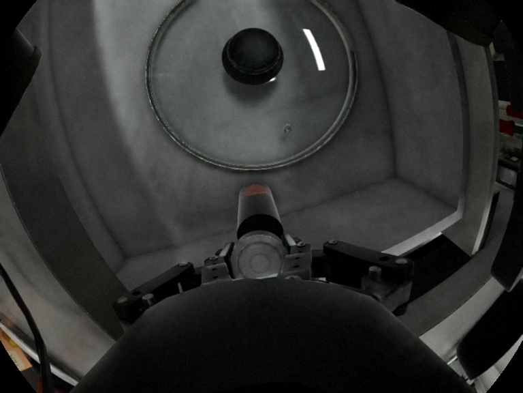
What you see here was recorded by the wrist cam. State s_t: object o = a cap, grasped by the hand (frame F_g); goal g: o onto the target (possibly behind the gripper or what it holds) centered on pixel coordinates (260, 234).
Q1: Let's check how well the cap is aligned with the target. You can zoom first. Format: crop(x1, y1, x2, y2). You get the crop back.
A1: crop(190, 160, 310, 280)
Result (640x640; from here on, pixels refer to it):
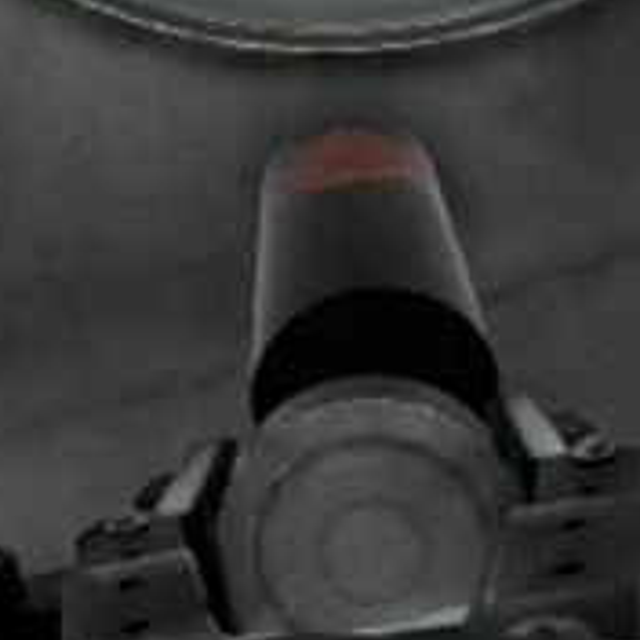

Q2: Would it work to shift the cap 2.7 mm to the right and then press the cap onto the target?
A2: No. Swing the cap's back end 19° away from the viewer, pivoting on its leading end. Then make that move, and slide it straight on.
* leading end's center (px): [371, 517]
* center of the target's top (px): [376, 399]
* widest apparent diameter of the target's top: 251 px
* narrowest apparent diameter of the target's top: 210 px
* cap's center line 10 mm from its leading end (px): [373, 545]
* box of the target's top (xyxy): [250, 287, 499, 498]
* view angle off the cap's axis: 21°
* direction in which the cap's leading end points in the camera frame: [-0.02, -0.07, 1.00]
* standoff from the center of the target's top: 29.4 mm
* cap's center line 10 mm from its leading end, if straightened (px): [377, 565]
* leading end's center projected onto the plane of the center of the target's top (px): [359, 402]
